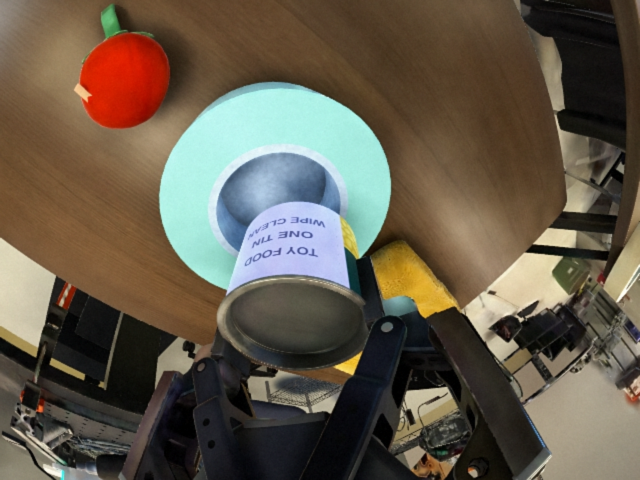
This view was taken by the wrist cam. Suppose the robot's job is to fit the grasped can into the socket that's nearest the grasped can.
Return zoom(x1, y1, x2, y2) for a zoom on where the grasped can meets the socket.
zoom(110, 60, 440, 390)
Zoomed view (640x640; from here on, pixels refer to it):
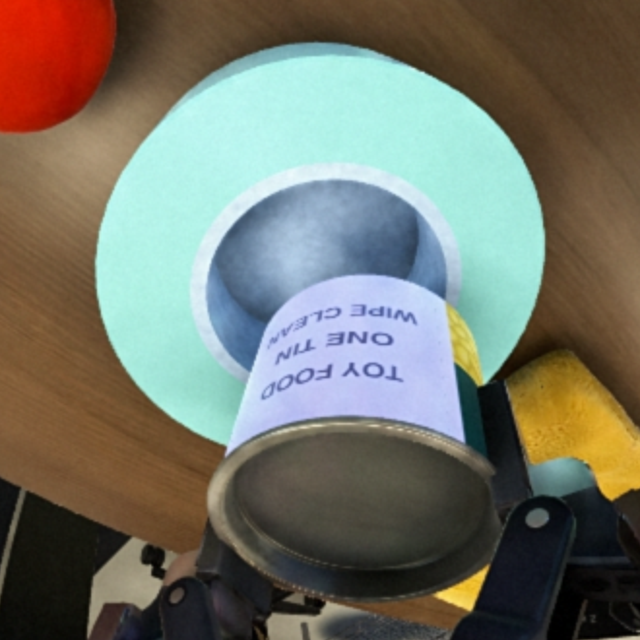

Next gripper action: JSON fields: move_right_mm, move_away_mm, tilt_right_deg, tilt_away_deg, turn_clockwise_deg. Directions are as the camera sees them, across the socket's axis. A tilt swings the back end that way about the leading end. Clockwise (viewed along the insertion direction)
{"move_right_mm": -5.2, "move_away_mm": -22.8, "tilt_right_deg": 12, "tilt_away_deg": 3, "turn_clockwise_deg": 0}

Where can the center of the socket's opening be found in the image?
(329, 296)

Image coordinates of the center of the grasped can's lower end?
(368, 371)

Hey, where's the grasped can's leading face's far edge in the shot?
(387, 447)

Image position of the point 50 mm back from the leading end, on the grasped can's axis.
(360, 510)

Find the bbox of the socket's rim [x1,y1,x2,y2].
[206, 180, 447, 391]

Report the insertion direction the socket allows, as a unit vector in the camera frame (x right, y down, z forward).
[-0.24, -0.58, 0.78]

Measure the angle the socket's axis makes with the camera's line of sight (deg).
31°

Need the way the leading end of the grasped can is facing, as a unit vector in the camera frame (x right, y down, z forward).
[-0.02, -0.58, 0.81]

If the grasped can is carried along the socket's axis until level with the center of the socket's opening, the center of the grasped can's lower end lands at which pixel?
(363, 355)
